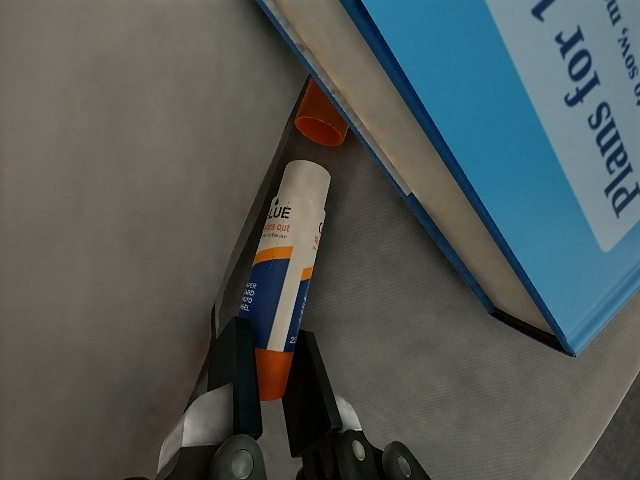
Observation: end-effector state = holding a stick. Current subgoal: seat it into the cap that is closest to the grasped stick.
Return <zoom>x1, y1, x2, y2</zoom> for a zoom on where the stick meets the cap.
<zoom>150, 80, 480, 410</zoom>
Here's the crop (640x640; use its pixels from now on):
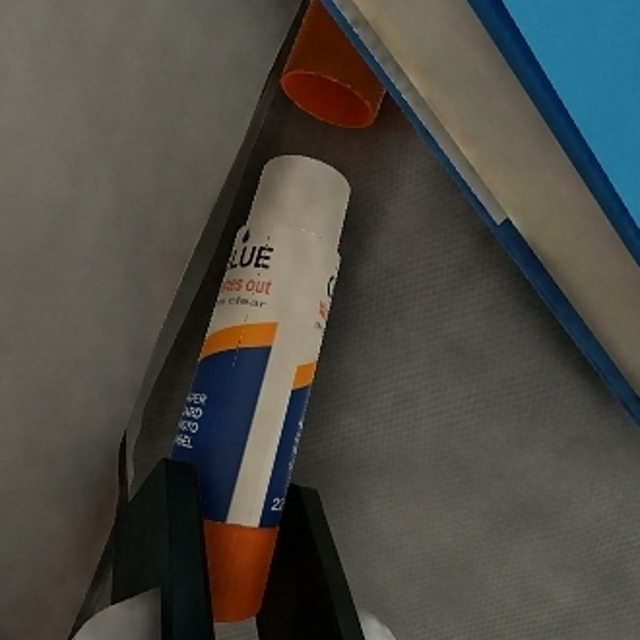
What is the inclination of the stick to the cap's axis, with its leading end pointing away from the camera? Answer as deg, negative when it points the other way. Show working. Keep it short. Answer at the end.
If it were straight, the stick would be seen about 76° from end-on
It's seen about 59° from end-on
Its tail end leans 76 - 59 = 17° toward the camera, so its leading end points away from the camera
Answer: 17
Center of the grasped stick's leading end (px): (306, 183)
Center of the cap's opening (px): (327, 101)
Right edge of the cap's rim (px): (369, 120)
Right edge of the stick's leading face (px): (348, 197)
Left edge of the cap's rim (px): (284, 81)
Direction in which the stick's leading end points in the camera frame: [0.22, -0.93, 0.29]
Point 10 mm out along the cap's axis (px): (314, 136)
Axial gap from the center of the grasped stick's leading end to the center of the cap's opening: 22.5 mm
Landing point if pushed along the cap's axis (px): (337, 104)
